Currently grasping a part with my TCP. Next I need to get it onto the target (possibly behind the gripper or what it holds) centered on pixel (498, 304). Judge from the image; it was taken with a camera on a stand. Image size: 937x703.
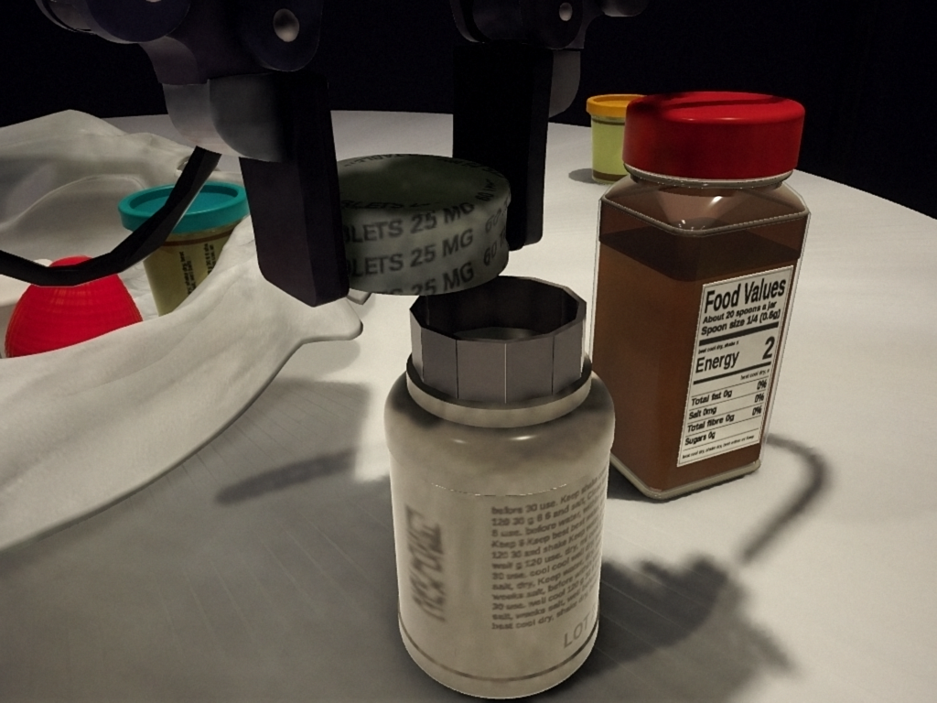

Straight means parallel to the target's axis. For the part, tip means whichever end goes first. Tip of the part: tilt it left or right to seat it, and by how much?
Right by 3°
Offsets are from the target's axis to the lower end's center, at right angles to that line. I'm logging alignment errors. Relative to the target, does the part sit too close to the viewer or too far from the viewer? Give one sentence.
It sits too far from the viewer.
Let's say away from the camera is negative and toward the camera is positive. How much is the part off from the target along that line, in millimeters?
-10 mm
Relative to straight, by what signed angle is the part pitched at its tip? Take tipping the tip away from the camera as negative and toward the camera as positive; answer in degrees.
-2°
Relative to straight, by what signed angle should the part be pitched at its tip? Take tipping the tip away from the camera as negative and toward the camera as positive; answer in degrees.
+2°
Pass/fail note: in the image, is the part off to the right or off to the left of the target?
Off to the left
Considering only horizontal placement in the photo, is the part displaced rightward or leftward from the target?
It's displaced leftward.
